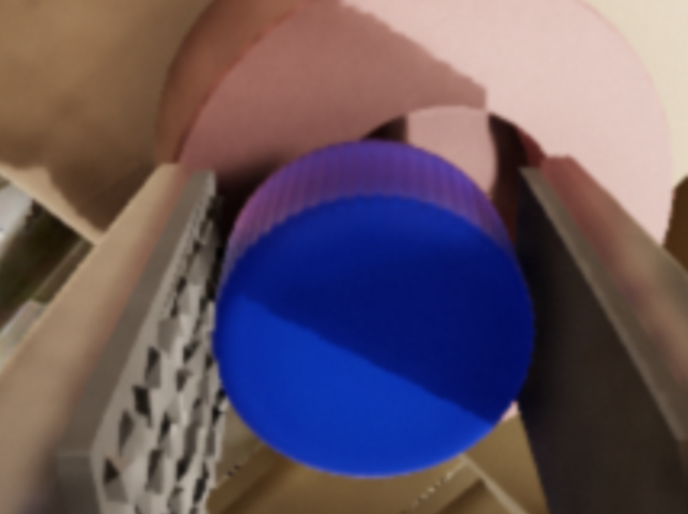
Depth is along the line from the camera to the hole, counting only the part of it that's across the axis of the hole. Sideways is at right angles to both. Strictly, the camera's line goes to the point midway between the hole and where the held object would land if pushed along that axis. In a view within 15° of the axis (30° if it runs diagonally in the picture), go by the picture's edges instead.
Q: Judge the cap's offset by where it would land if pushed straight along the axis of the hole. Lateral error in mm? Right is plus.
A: -9 mm

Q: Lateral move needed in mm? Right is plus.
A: 9 mm

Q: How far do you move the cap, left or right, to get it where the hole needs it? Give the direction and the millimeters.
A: 9 mm right

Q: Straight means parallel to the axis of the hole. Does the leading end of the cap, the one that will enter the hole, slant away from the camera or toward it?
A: away

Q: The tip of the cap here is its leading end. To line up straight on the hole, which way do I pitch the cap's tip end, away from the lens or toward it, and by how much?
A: Toward the lens, 8.3°

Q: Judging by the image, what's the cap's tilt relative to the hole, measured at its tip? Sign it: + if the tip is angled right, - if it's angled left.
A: 9.0°

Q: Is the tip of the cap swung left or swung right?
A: It's swung right.
